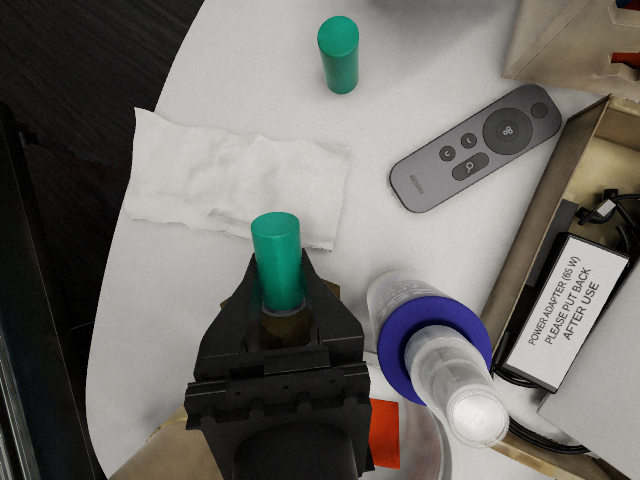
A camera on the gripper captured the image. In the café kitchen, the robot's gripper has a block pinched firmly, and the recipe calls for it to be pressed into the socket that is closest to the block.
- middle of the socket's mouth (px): [284, 299]
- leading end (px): [283, 295]
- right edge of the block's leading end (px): [304, 292]
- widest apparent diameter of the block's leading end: 42 px
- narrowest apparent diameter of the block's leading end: 29 px
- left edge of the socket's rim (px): [262, 303]
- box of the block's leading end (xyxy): [262, 282, 304, 311]
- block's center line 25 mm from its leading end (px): [280, 268]
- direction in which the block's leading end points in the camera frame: [0.03, 0.83, 0.56]
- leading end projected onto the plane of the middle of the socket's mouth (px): [284, 299]
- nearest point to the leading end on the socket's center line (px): [283, 295]
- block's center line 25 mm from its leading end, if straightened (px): [279, 266]
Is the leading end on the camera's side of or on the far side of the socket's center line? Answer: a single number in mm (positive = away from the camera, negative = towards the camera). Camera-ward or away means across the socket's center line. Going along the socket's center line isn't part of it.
-0.4
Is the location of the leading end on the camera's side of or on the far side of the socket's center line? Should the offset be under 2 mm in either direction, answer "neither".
neither
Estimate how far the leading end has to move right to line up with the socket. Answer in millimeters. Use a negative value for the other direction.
-0.1
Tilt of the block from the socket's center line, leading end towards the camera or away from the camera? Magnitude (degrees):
5° away
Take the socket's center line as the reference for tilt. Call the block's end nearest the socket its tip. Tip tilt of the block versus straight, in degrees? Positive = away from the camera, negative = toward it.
+5°
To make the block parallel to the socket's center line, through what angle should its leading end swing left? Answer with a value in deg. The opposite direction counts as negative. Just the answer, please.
-1
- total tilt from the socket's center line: 5°
